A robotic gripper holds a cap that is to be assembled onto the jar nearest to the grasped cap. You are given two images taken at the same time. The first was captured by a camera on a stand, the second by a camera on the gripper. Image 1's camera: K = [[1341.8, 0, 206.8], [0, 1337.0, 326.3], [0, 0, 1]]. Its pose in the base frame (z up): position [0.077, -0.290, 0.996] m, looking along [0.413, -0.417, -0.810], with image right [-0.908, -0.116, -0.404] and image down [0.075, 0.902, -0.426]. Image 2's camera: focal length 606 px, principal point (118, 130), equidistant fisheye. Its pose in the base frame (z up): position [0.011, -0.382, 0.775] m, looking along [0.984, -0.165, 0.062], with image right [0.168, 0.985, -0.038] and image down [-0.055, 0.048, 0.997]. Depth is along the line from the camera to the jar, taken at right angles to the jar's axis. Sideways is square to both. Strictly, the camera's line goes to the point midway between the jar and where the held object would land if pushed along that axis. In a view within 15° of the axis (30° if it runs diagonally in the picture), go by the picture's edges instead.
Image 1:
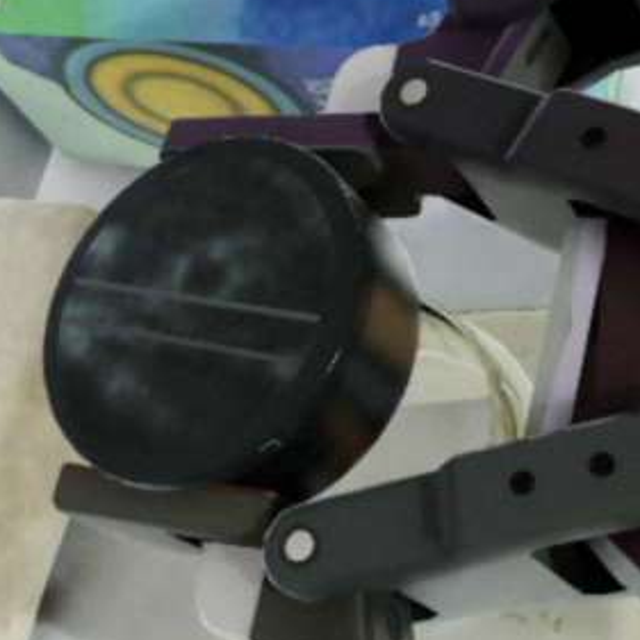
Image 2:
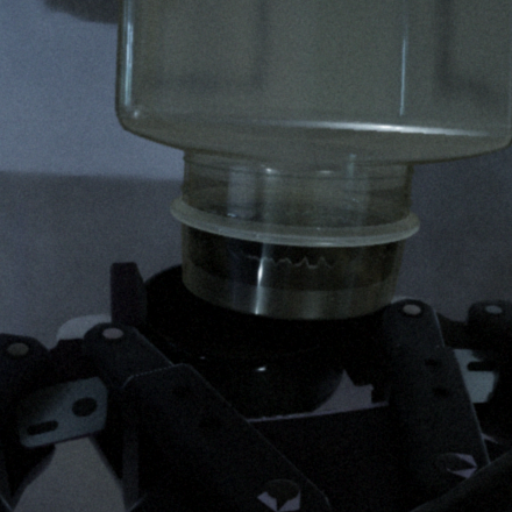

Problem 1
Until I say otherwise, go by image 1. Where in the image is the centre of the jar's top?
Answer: (341, 424)
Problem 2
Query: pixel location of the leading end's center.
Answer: (257, 351)
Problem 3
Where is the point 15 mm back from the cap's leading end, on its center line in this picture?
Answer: (205, 312)
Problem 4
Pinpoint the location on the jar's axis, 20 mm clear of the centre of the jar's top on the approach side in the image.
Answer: (295, 372)
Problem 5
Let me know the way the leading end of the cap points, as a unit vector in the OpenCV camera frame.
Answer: [0.54, 0.39, 0.75]
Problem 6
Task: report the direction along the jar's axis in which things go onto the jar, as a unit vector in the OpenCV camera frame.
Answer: [0.40, 0.43, 0.81]
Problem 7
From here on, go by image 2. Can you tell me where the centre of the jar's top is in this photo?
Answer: (288, 282)
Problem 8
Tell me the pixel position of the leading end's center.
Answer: (243, 300)
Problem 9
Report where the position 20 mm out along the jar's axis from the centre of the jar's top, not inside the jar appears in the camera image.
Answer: (279, 362)
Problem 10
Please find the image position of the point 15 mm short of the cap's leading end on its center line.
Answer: (239, 350)
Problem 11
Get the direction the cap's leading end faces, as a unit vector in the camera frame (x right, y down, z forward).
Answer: [-0.01, -0.98, -0.20]
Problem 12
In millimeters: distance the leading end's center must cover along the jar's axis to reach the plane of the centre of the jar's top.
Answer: 8.6 mm
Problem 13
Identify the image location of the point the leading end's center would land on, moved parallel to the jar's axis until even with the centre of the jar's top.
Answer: (246, 267)
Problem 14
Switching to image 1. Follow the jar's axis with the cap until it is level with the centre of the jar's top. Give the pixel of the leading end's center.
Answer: (278, 373)
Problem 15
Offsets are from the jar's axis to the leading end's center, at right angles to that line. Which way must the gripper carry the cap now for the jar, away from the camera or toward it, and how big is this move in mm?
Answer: Toward the camera, 14.4 mm.
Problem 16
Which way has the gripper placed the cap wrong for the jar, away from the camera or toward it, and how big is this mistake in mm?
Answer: Away from the camera, 14.4 mm.
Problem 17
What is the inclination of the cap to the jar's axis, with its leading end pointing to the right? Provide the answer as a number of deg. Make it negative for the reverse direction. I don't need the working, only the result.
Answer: 7.1
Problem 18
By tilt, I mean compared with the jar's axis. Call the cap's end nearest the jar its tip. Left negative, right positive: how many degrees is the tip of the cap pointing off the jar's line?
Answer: 7.1°
